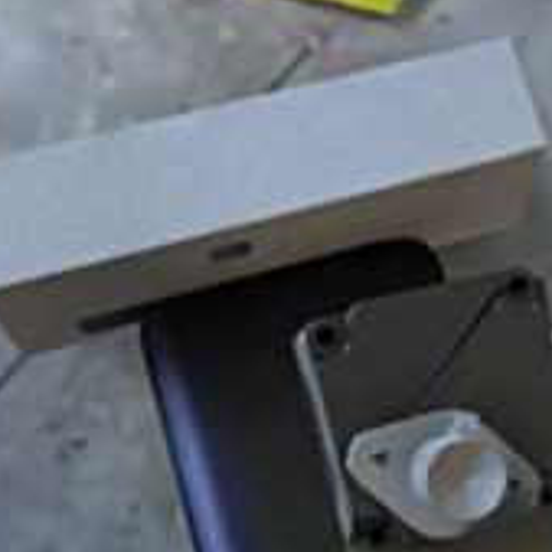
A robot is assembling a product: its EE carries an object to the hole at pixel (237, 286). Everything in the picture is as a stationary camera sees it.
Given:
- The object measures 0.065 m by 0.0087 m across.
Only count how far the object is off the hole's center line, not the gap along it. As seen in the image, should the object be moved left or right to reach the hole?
Left
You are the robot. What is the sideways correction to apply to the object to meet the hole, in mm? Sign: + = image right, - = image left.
-10.4 mm
